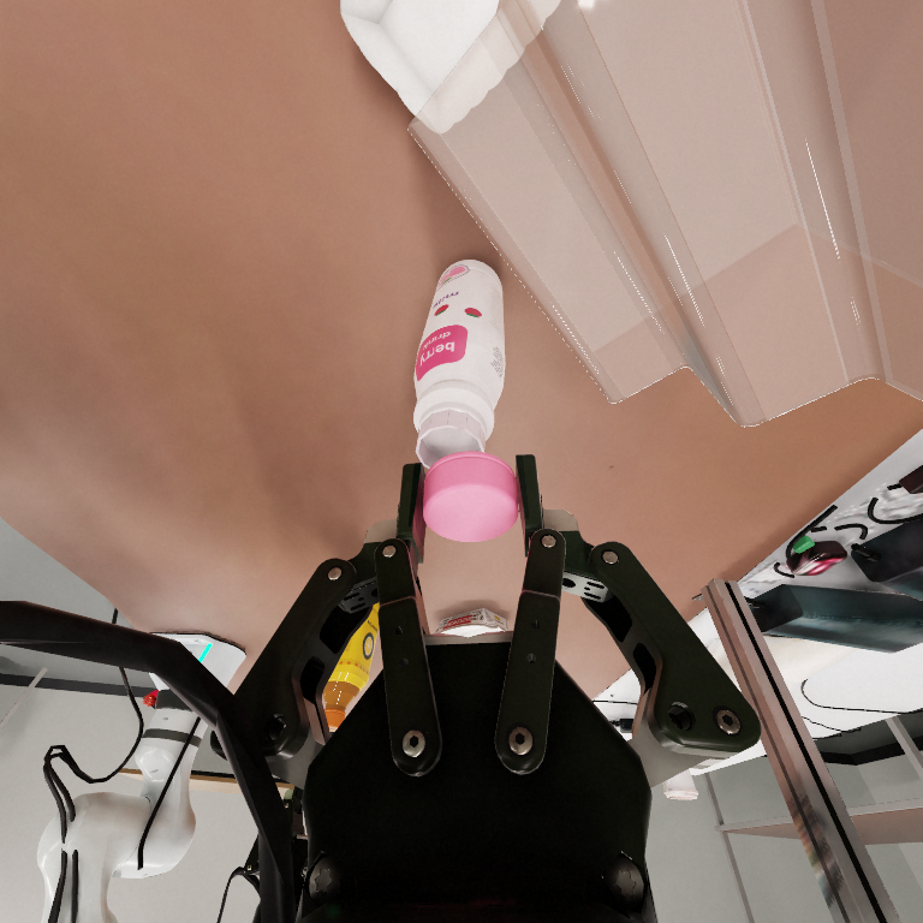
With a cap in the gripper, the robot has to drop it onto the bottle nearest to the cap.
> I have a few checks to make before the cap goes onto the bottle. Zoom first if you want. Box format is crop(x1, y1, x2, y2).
crop(370, 360, 600, 590)
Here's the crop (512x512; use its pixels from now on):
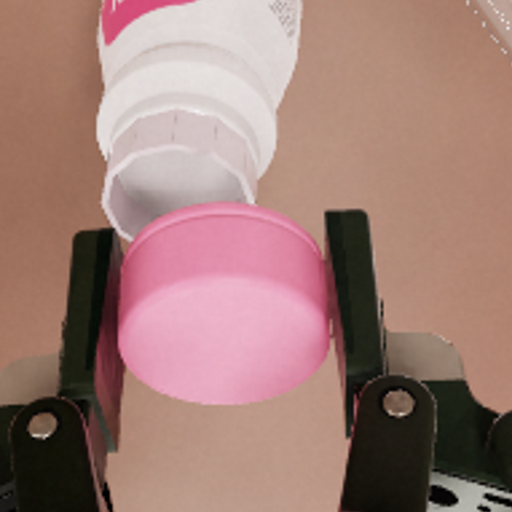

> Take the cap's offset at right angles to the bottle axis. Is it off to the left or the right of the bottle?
right

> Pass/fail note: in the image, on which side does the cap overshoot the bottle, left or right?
Right
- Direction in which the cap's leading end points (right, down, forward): [0.00, -0.72, 0.69]
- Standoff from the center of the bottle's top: 22.9 mm
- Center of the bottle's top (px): (178, 204)
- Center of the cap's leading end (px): (222, 270)
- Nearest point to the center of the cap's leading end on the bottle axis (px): (168, 281)
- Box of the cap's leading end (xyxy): [122, 198, 323, 331]
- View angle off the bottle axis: 43°

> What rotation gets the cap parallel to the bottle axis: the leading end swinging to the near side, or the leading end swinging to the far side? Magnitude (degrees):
Far side, 2°

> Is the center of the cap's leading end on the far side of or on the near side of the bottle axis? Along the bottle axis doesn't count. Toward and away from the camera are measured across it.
Near side

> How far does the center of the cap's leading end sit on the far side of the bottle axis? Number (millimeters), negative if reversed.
-4.8
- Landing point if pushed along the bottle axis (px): (227, 192)
